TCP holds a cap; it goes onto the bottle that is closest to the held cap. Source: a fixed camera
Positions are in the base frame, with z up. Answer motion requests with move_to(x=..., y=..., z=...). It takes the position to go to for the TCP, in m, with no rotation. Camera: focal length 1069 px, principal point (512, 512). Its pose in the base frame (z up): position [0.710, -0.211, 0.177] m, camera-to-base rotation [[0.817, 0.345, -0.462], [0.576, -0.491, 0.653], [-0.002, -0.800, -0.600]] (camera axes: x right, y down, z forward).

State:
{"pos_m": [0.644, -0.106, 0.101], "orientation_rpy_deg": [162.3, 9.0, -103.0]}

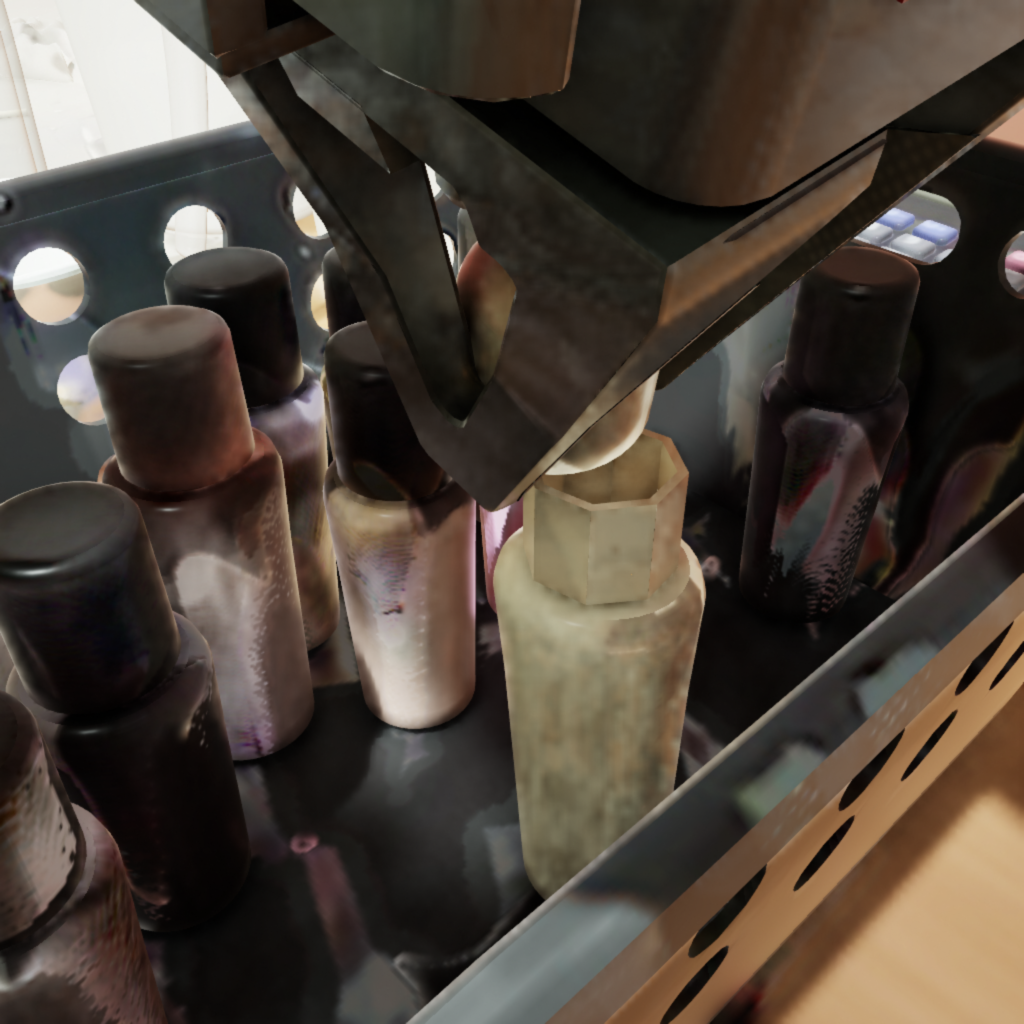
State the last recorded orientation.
[162.3, 9.0, -103.0]
